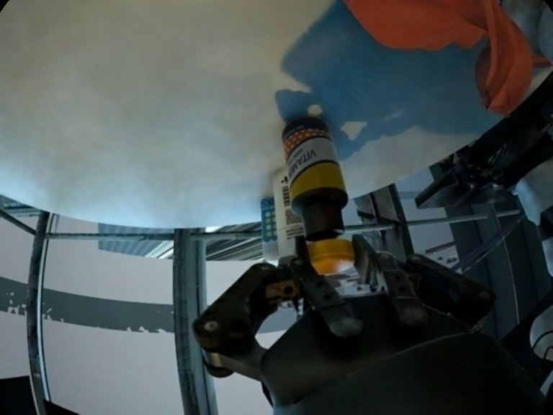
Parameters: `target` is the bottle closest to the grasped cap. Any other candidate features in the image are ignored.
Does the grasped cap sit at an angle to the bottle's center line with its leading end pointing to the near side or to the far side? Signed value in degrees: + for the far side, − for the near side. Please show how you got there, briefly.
If it were straight, the grasped cap would be seen about 78° from end-on
It's seen about 71° from end-on
Its back end leans 78 - 71 = 7° to the near side, so its leading end points to the far side
Answer: +7
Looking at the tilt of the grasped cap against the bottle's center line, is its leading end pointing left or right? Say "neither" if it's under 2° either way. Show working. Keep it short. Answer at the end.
Leading end at [326, 248]
10 mm back along its center line: [328, 261]
If it were straight, that would be at [328, 261]
The difference has a component of 0.2 px left
At about 1.34 px/mm, that's 0.2 / 1.34 = 0.1 mm
Its back end leans asin(0.1 / 10) = 1° that way, so its leading end points right
Answer: neither
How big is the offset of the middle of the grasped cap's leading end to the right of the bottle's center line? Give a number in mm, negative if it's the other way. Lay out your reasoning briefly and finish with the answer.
Leading end at [326, 248], bottle at [325, 236]
Gap along the axis ≈ 10.0 mm
Pushed straight on, it lands at [325, 236]
Its miss has a component of 0.1 px left
Scale that way ≈ 1.29 px/mm
Offset = 0.1 / 1.29 = 0.1 mm
Answer: -0.1
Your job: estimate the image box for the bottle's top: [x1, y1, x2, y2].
[304, 229, 345, 241]
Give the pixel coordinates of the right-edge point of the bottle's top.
[345, 232]
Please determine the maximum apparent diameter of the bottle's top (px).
41 px
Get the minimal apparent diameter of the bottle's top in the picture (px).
11 px
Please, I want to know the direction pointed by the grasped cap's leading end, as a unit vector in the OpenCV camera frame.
[-0.04, -0.86, 0.50]
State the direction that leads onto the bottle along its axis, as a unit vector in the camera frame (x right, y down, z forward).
[-0.08, -0.91, 0.40]
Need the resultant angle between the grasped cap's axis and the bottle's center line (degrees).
7°
